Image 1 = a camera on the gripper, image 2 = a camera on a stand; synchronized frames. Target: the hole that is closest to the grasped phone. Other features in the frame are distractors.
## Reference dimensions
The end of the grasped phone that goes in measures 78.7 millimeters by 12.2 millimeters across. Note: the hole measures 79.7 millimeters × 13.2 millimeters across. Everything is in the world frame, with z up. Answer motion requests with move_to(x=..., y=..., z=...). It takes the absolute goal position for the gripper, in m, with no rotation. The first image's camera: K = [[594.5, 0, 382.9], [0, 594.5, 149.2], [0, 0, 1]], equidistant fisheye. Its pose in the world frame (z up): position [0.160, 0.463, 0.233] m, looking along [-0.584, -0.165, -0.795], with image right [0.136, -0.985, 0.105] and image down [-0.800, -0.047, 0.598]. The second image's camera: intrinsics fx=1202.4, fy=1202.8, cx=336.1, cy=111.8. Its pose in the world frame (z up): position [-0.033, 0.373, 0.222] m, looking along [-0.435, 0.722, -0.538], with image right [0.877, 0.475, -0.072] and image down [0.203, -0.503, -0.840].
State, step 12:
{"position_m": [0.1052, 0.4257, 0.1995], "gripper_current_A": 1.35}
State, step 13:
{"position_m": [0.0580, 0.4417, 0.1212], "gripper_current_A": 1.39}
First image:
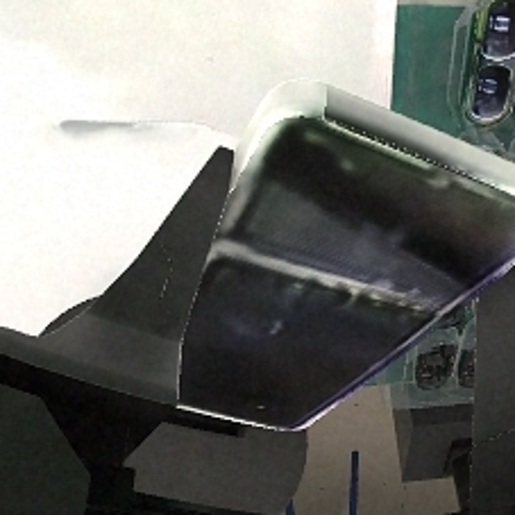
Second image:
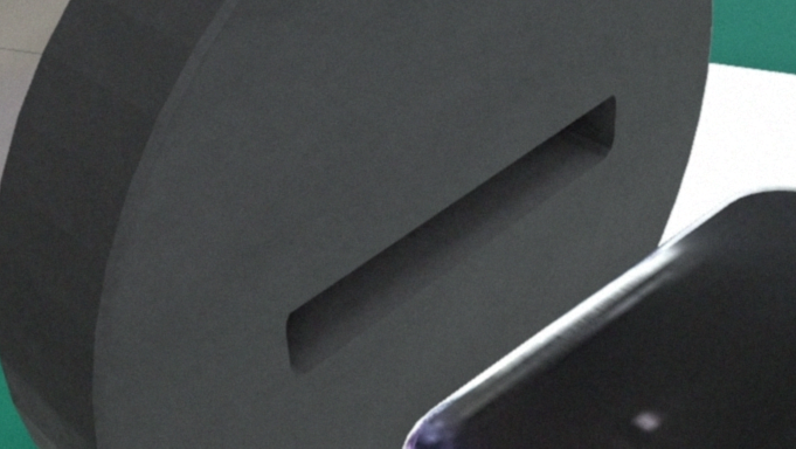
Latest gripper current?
1.39 A
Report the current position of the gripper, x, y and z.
[0.0580, 0.4417, 0.1212]
